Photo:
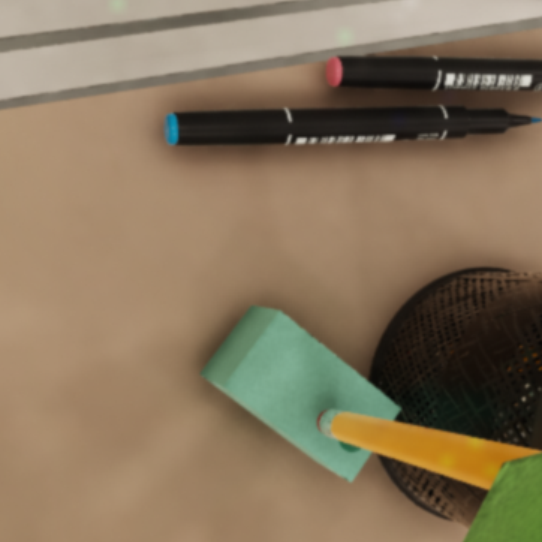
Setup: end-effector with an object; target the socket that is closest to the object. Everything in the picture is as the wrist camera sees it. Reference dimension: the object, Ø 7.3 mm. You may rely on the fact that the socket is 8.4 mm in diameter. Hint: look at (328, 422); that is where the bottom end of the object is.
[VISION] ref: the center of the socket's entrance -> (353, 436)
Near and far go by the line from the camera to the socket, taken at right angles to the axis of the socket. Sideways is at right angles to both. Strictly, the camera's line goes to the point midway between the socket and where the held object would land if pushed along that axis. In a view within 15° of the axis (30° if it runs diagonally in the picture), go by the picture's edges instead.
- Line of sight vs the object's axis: 14.5°
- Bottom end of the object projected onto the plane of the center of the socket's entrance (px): (325, 420)
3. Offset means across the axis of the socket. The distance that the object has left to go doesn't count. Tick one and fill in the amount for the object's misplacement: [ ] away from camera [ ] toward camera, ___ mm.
Toward camera, 9.4 mm
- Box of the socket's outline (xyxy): [338, 421, 366, 452]
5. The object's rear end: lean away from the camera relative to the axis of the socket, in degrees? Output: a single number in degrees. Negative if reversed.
-9.0
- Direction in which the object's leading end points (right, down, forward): [-0.29, 0.13, 0.95]
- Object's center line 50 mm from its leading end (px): (384, 436)
